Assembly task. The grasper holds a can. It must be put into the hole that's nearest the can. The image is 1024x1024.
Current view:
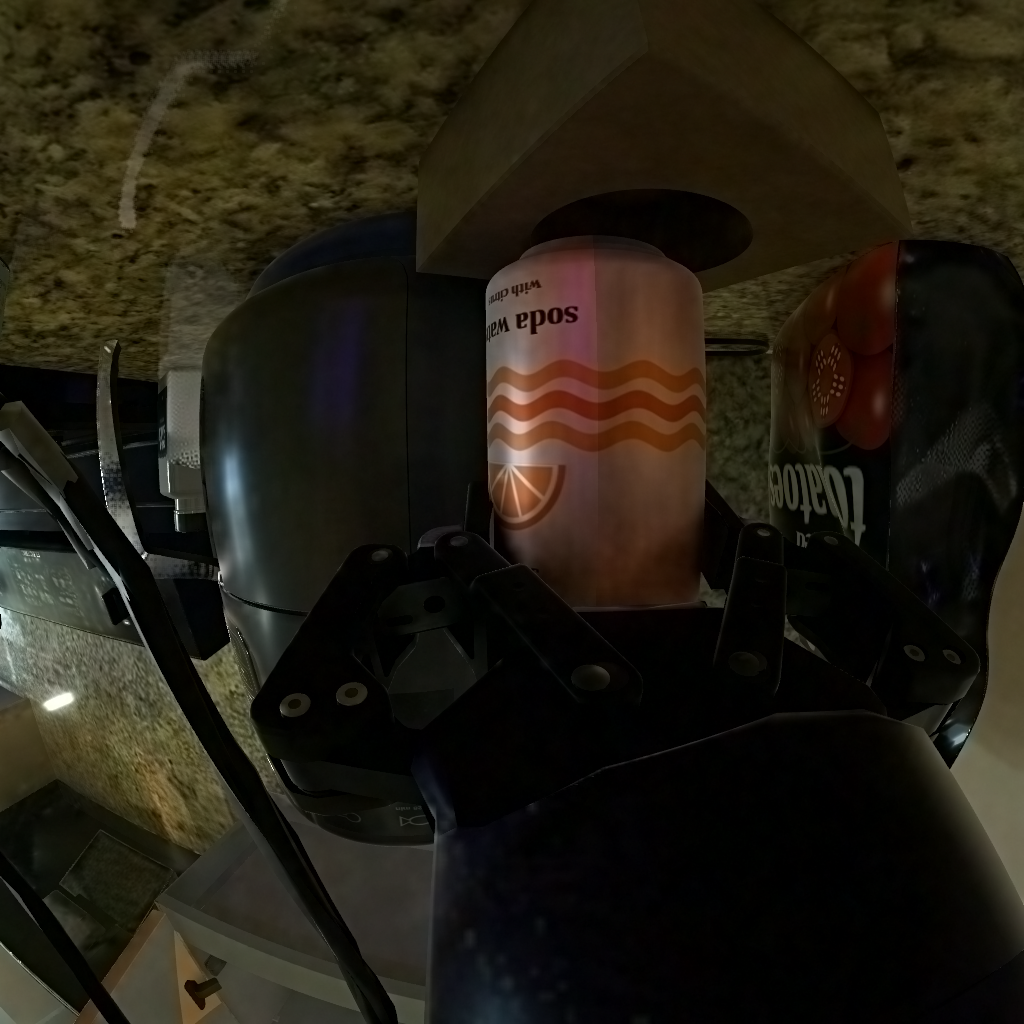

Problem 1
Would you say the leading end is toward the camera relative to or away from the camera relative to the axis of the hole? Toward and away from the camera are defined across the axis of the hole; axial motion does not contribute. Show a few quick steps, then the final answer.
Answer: Leading end at [592, 261], hole at [642, 242]
Gap along the axis ≈ 3.1 mm
Pushed straight in, it lands at [592, 252]
Its miss has a component of 7.8 px away from the camera
Scale that way ≈ 1.25 px/mm
Offset = 7.8 / 1.25 = 6.2 mm
=> away
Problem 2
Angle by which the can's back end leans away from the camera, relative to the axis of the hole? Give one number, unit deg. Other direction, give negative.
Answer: +3
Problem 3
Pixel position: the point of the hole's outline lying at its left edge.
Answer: [531, 249]
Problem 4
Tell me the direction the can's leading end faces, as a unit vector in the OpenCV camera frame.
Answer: [-0.01, -0.99, -0.15]
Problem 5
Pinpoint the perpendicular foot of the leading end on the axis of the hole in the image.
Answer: [643, 251]
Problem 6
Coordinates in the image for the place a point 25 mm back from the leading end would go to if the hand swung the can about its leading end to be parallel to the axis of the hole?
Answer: [597, 336]
